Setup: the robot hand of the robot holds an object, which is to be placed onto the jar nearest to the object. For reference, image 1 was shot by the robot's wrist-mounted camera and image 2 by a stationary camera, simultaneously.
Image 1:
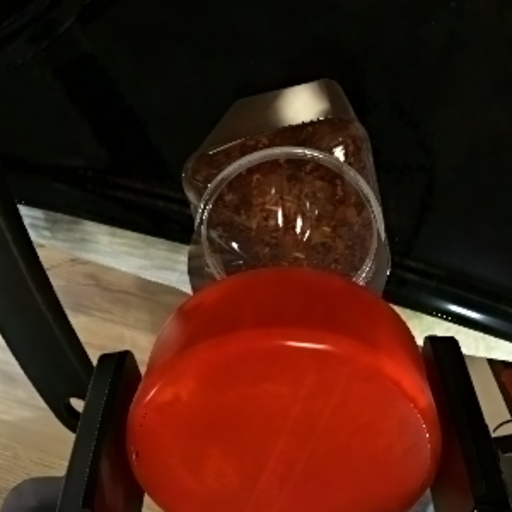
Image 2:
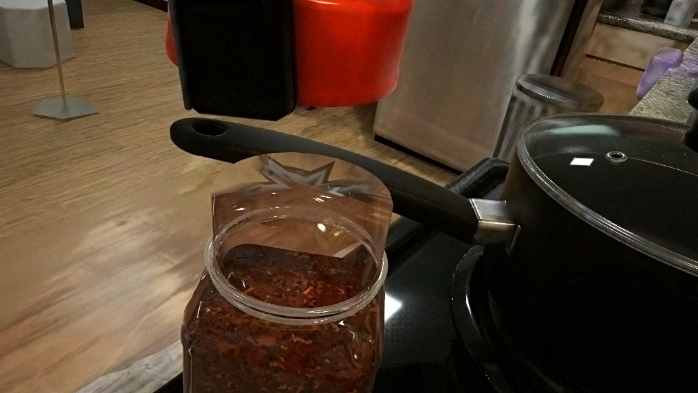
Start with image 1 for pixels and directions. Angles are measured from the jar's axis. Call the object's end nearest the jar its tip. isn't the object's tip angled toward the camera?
no
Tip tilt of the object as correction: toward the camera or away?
As correction, the tip should be tilted 2° toward the camera.
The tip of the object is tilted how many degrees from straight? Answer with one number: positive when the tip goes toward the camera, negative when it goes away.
-2°
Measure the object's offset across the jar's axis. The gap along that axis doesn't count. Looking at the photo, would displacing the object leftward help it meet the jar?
Yes
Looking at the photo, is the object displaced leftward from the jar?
No
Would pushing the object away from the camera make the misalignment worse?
Yes
